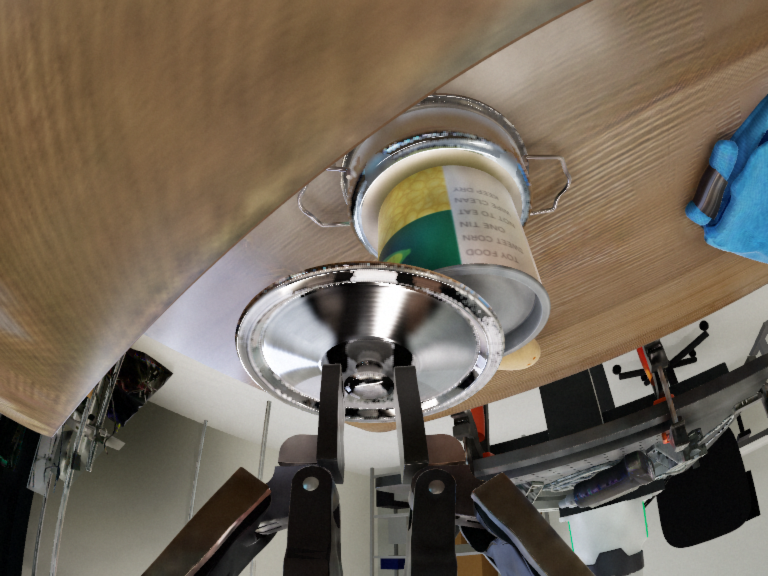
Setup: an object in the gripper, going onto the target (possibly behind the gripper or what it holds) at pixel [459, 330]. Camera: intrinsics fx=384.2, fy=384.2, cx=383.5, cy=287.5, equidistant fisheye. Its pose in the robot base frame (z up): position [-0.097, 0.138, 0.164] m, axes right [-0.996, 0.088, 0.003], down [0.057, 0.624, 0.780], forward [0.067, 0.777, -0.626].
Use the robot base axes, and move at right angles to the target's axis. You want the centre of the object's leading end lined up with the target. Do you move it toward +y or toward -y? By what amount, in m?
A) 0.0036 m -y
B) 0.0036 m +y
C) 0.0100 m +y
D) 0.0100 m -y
A
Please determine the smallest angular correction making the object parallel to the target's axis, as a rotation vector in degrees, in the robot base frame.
[-6, 1, 0]
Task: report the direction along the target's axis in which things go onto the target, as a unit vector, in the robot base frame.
[0.00, 0.00, -1.00]
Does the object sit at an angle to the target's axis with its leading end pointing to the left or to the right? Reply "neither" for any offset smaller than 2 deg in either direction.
neither
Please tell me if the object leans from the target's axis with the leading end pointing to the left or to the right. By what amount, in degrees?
left, 1 deg
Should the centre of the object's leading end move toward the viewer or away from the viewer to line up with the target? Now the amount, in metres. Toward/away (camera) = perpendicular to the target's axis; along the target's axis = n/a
toward, 0.0033 m
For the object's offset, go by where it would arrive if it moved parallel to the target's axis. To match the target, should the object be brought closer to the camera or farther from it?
Closer
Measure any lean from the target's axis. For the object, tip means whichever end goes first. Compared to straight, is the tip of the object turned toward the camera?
No
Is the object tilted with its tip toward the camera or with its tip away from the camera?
It's tilted 6° with its tip away from the camera.
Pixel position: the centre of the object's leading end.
(369, 358)
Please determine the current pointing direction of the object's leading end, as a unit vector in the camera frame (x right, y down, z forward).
[0.00, -0.71, 0.71]
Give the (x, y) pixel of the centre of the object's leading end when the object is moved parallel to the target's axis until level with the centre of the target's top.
(370, 340)
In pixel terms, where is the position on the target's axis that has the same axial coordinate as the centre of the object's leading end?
(461, 348)
